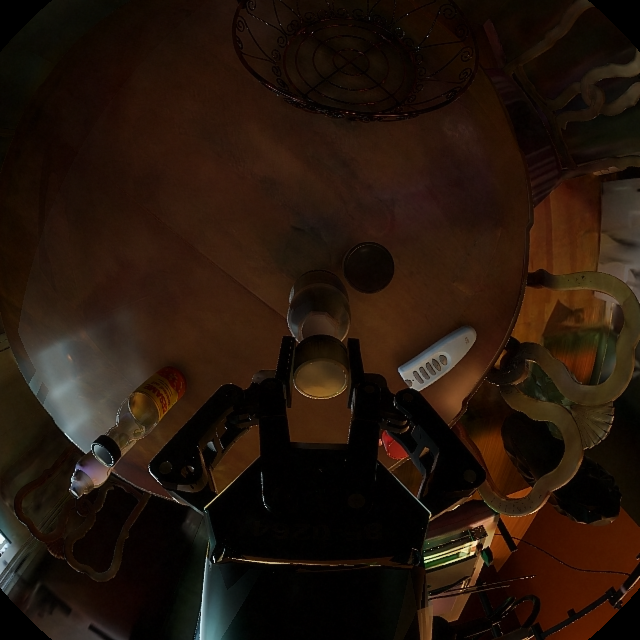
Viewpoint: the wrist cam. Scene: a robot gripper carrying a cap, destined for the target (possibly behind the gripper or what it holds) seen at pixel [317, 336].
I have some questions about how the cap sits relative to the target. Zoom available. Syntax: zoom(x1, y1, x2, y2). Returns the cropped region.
zoom(280, 300, 400, 420)
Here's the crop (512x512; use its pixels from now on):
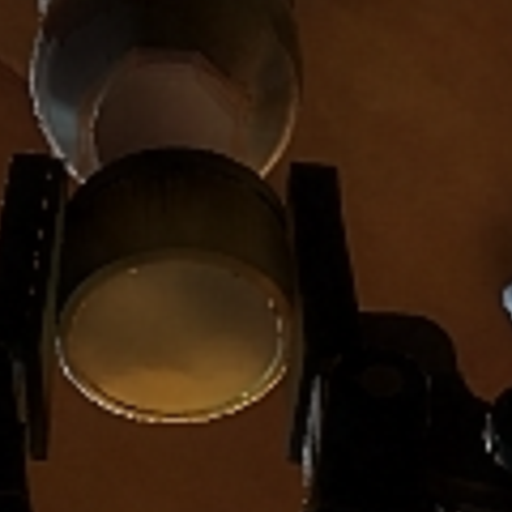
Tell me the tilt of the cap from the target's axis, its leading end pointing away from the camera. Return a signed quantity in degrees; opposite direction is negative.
-19
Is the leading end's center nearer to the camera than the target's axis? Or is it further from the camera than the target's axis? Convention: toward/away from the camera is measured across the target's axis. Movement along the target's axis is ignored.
Further
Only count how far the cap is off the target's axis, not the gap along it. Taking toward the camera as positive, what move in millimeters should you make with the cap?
7.5 mm
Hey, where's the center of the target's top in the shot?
(161, 155)
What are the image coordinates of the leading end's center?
(174, 242)
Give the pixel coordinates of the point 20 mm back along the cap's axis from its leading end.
(175, 341)
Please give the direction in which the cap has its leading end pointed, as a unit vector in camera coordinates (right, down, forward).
[-0.01, -0.54, 0.84]
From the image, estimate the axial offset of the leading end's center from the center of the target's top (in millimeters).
17.5 mm
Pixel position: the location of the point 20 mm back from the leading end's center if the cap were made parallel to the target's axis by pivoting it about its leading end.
(174, 299)
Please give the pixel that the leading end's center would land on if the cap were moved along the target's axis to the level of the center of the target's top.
(173, 201)
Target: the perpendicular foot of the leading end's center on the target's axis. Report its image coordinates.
(159, 192)
